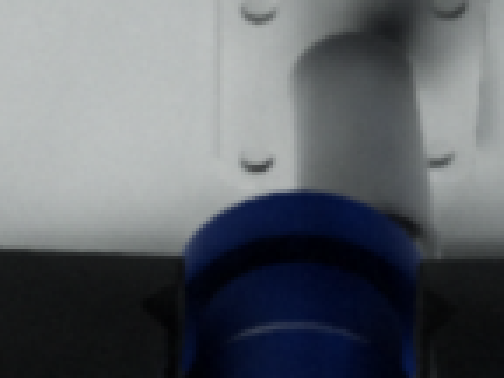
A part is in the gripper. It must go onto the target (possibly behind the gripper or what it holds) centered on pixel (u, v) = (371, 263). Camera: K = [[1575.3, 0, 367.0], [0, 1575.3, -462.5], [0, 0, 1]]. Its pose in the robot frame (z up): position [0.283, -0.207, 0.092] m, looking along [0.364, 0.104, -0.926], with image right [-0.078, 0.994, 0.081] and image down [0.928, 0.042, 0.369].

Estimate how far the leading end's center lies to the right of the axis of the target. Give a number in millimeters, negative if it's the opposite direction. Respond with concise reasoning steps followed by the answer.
Leading end at (301, 285), target at (371, 263)
Gap along the axis ≈ 1.4 mm
Pushed straight on, it lands at (300, 266)
Its miss has a component of 70.6 px to the left
Scale that way ≈ 17.41 px/mm
Offset = 70.6 / 17.41 = 4.1 mm
So: -4.1
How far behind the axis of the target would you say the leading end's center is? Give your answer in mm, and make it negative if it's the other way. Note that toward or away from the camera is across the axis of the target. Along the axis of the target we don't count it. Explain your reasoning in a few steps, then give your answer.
Leading end at (301, 285), target at (371, 263)
Gap along the axis ≈ 1.4 mm
Pushed straight on, it lands at (300, 266)
Its miss has a component of 4.0 px toward the viewer
Scale that way ≈ 13.13 px/mm
Offset = 4.0 / 13.13 = 0.3 mm
So: -0.3
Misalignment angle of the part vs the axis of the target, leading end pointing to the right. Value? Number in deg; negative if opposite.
+4
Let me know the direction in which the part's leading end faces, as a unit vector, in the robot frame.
[0.02, 0.07, -1.00]
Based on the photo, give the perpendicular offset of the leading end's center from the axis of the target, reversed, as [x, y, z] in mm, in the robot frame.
[-0.2, 4.1, 0.0]
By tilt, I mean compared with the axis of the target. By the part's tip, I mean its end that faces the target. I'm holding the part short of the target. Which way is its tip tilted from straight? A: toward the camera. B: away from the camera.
B
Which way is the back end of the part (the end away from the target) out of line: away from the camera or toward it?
Toward it
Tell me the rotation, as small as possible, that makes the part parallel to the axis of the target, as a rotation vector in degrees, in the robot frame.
[-4, 1, 0]
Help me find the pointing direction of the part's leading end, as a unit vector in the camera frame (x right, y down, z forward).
[-0.01, -0.35, 0.94]
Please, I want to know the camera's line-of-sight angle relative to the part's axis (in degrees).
46
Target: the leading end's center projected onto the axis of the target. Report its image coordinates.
(373, 282)
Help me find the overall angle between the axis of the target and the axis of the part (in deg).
4
